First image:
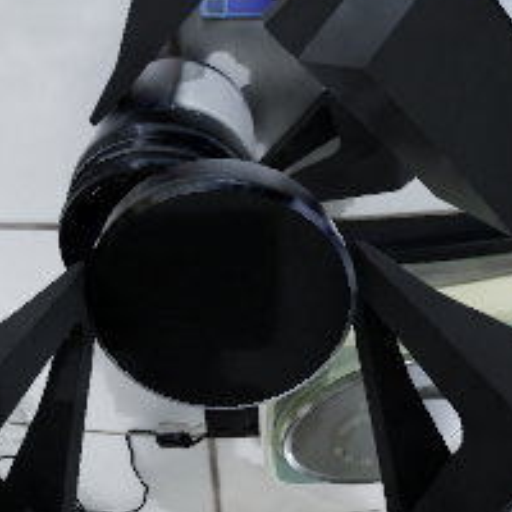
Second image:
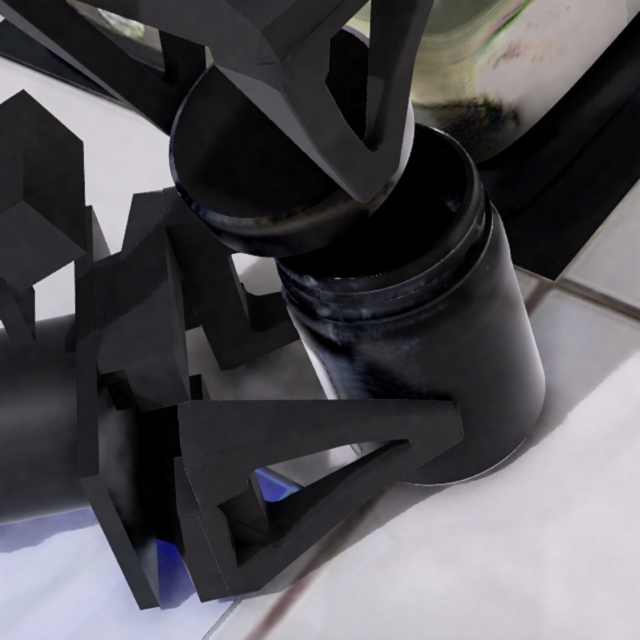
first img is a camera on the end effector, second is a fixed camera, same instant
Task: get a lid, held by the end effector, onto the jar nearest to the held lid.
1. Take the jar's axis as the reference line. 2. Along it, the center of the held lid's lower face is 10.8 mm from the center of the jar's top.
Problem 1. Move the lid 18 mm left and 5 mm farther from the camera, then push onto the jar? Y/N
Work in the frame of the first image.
No. Tilt the lid's back end 12 degrees farther from the camera, pivoting on its leading end. Then make that move, and guide it straight on.
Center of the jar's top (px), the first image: [156, 259]
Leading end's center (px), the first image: [220, 278]
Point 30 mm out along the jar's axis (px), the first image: [142, 338]
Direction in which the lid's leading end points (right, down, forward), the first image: [0.00, -0.24, 0.97]
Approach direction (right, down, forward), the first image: [0.00, -0.44, 0.90]
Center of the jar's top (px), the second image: [368, 196]
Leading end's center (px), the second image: [302, 153]
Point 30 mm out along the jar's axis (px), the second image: [339, 116]
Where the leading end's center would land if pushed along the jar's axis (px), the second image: [313, 180]
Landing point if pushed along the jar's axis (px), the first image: [220, 252]

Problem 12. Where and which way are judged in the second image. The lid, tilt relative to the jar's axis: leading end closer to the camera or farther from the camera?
Farther
